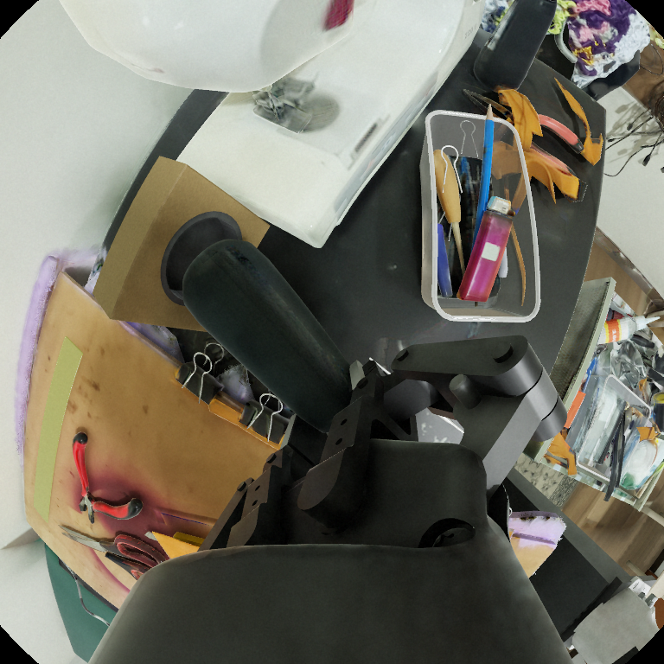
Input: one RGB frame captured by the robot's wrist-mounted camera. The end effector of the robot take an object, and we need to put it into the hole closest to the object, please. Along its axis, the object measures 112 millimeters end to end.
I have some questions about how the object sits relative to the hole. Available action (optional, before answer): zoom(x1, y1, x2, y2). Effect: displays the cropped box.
zoom(70, 120, 470, 520)
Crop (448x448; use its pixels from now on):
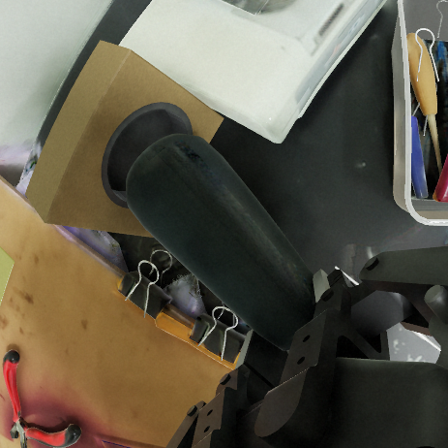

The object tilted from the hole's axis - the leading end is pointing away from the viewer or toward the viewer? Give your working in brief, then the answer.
If it were straight, the object would be seen about 46° from end-on
It's seen about 62° from end-on
Its rear end leans 62 - 46 = 16° away from the viewer, so its leading end points toward the viewer
Final answer: Toward

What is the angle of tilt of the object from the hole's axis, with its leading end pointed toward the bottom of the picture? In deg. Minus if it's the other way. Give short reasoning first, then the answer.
Leading end at [157, 163]
50 mm back along its center line: [220, 234]
If it were straight, that would be at [226, 210]
The difference has a component of 24.5 px toward the bottom of the picture
At about 2.21 px/mm, that's 24.5 / 2.21 = 11.1 mm
Its rear end leans asin(11.1 / 50) = 13° that way, so its leading end points toward the top of the picture
Final answer: -13
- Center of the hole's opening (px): [150, 157]
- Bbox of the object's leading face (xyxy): [124, 131, 188, 192]
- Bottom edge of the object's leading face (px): [129, 192]
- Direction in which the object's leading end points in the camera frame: [-0.69, -0.72, 0.05]
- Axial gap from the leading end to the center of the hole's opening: 6.9 mm
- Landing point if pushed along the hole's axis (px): [149, 158]
